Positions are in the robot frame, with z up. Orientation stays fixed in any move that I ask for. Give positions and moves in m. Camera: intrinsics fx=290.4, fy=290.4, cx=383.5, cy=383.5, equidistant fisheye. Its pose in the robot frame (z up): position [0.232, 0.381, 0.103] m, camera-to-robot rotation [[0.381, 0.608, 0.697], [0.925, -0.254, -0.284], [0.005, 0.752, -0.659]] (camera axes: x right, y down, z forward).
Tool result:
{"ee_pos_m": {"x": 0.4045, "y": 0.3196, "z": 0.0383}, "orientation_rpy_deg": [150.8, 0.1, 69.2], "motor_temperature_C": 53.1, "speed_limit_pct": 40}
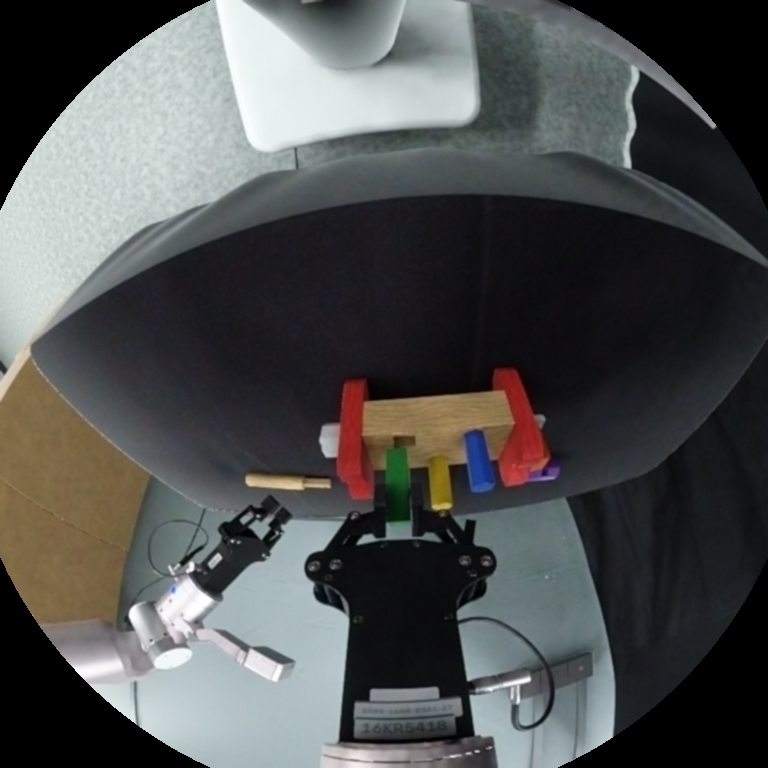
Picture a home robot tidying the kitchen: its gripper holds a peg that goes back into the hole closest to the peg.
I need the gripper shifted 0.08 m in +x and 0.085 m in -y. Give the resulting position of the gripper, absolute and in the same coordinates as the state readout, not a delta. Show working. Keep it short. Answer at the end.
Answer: Now at {"x": 0.4045, "y": 0.3196, "z": 0.0383}
Move by {"x": 0.0800, "y": -0.0850, "z": 0.0000}
x: 0.4045 + 0.0800 = 0.4845
y: 0.3196 - 0.0850 = 0.2346
z: 0.0383 + 0.0000 = 0.0383
Final answer: {"x": 0.4845, "y": 0.2346, "z": 0.0383}
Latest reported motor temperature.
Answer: 53.1 C
